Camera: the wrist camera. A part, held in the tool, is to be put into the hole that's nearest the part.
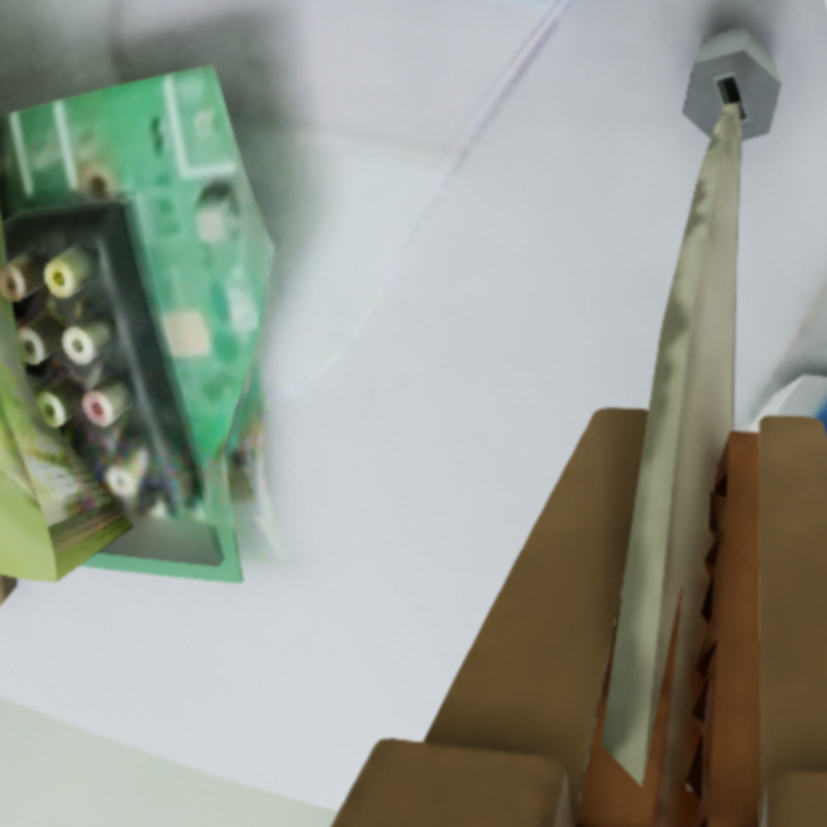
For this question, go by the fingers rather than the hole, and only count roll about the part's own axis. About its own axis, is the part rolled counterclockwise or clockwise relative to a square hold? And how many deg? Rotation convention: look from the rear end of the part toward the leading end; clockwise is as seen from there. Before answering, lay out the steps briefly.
Across its leading end, its midline runs from (724, 108) to (738, 105)
Square in the fingers, that would run from (724, 106) to (738, 107)
So it's rolled about 14° counterclockwise
Final answer: Counterclockwise, 14°
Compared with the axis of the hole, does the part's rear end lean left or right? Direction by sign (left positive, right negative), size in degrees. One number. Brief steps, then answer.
Leading end at (731, 107)
50 mm back along its center line: (715, 273)
If it were straight, that would be at (728, 206)
The difference has a component of 11.9 px left
At about 11.28 px/mm, that's 11.9 / 11.28 = 1.1 mm
Its rear end leans asin(1.1 / 50) = 1° that way, so its leading end points right
Final answer: 1
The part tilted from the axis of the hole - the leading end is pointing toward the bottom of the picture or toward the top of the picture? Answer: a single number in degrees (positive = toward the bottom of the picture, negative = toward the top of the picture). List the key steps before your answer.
Leading end at (731, 107)
50 mm back along its center line: (715, 273)
If it were straight, that would be at (728, 206)
The difference has a component of 68.7 px toward the bottom of the picture
At about 10.66 px/mm, that's 68.7 / 10.66 = 6.4 mm
Its rear end leans asin(6.4 / 50) = 7° that way, so its leading end points toward the top of the picture
Final answer: -7
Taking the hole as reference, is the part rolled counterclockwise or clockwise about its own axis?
Clockwise
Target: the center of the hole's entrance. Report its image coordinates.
(731, 99)
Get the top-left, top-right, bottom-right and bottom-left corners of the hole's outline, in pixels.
(716, 81), (733, 75), (746, 118), (729, 123)
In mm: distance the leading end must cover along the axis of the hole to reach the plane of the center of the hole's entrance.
Hard to tell when looking along the axis: probably 0 to 14 mm. A look from the side would help.
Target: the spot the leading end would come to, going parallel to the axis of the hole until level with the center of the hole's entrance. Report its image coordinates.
(731, 98)
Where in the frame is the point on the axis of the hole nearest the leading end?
(731, 108)
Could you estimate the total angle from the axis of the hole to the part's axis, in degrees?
8°
